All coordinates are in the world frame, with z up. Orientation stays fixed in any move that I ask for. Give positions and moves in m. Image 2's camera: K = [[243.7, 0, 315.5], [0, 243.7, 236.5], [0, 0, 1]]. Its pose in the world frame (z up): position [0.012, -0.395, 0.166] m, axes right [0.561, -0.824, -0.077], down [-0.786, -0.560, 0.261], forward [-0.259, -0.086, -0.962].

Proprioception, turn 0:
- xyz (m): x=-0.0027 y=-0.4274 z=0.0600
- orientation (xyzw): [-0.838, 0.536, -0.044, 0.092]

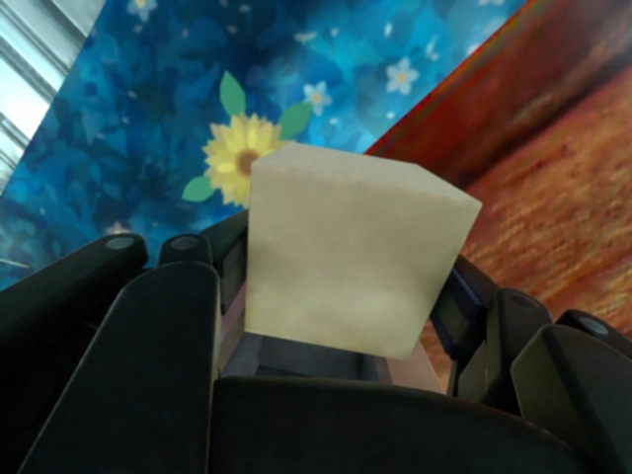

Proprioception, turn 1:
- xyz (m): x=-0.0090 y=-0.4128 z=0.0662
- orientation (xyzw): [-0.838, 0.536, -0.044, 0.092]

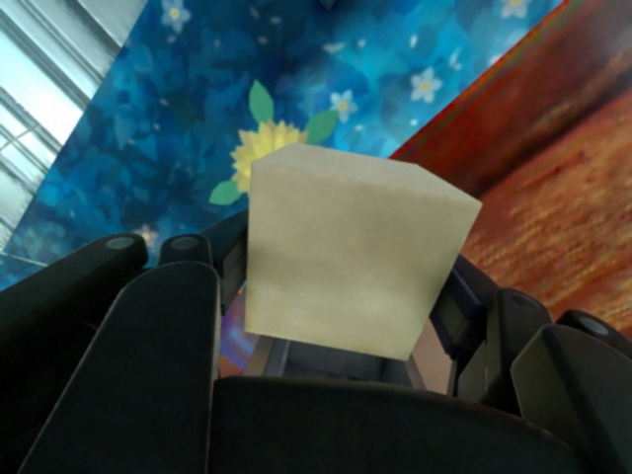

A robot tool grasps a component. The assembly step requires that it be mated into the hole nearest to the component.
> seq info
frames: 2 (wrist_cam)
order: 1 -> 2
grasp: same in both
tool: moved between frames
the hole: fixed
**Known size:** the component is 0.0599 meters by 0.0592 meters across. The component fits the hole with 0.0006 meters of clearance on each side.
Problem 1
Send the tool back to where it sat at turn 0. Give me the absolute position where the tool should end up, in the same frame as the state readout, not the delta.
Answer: x=-0.0027 y=-0.4274 z=0.0600
